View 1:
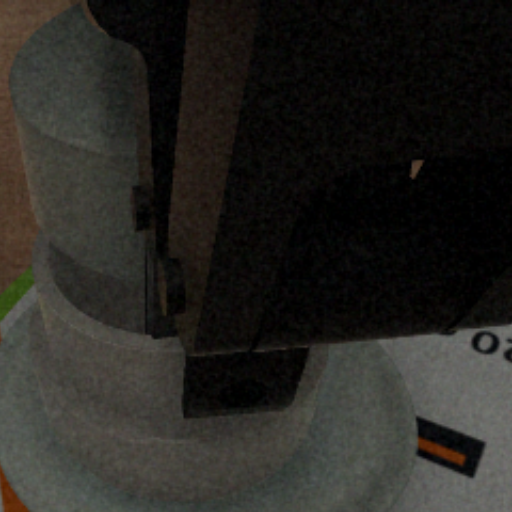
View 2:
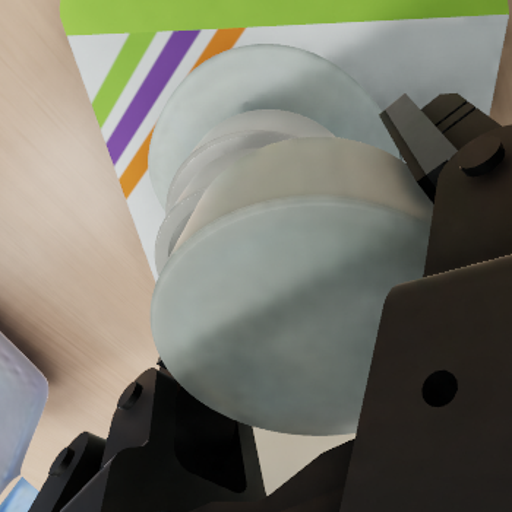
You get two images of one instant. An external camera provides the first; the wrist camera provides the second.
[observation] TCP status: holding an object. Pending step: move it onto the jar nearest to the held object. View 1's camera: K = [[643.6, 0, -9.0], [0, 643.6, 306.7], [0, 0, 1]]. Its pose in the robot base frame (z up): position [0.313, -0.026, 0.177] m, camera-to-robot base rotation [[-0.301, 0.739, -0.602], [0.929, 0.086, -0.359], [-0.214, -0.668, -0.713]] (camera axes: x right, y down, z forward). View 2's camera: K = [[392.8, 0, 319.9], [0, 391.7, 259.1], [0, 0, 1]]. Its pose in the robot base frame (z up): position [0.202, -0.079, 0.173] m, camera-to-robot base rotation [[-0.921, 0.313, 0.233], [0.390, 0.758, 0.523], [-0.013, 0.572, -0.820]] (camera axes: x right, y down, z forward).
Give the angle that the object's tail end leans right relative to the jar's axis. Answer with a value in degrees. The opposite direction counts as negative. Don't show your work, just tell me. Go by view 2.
1
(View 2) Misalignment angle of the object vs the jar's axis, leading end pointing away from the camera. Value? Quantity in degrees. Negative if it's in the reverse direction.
-1
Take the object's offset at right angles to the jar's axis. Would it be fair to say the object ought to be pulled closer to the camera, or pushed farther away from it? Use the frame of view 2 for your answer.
pushed
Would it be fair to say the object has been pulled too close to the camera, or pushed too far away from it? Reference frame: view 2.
pulled
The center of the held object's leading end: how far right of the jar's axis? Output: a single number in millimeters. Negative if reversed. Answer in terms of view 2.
13.0
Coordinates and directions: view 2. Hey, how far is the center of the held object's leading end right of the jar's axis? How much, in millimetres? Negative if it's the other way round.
13.0
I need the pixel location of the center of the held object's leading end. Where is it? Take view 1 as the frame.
(186, 175)
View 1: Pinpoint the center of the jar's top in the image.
(167, 241)
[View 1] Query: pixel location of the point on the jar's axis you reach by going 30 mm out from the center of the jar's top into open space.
(163, 64)
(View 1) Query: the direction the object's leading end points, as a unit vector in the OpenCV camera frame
[0.19, 0.67, 0.71]
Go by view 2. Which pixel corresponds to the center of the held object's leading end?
(319, 263)
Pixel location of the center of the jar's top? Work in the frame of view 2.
(256, 274)
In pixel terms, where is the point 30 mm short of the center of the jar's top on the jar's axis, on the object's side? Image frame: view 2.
(228, 389)
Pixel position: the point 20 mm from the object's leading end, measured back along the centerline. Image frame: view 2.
(319, 333)
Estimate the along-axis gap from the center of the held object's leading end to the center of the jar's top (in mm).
1.9 mm
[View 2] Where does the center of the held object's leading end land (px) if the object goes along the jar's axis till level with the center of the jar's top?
(319, 258)
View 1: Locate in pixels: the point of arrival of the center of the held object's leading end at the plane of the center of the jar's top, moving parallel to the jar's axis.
(186, 184)
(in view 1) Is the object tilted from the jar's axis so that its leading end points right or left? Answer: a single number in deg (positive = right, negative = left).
-1
